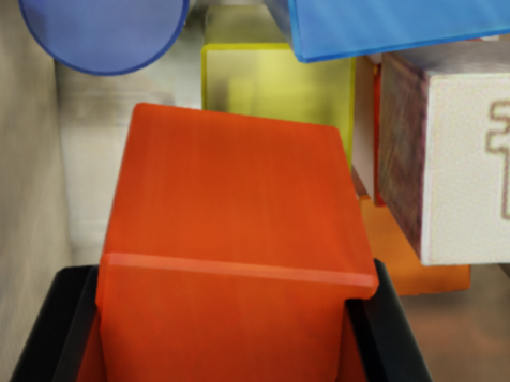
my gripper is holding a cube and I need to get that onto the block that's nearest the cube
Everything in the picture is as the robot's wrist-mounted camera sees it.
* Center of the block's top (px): x=278, y=119
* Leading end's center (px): x=223, y=189
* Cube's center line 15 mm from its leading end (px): x=223, y=270
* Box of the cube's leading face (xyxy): [116, 97, 340, 265]
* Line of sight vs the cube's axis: 42°
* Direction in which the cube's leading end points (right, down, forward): [-0.07, -0.50, 0.86]
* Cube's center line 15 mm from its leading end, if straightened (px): x=223, y=239
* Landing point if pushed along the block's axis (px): x=222, y=138
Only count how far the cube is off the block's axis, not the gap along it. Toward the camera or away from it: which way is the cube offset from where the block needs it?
Away
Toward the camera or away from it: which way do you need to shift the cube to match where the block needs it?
Toward
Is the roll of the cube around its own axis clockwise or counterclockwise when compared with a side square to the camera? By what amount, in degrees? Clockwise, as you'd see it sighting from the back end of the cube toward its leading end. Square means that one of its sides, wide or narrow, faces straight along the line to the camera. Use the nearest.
10° clockwise
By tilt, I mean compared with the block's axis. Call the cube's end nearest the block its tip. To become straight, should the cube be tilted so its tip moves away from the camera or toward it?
It should be tilted so its tip moves away from the camera.
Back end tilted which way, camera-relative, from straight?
Away from the camera.
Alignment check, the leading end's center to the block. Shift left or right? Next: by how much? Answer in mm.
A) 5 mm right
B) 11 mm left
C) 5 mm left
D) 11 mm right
D
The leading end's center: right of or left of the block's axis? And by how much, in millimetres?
11 mm left
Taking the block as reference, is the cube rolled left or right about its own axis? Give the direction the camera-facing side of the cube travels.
Right
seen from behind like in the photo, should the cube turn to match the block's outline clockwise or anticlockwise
anticlockwise
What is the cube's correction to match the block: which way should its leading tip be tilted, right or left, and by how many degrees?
Left, 3 degrees
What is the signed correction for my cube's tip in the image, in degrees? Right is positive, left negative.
-3°
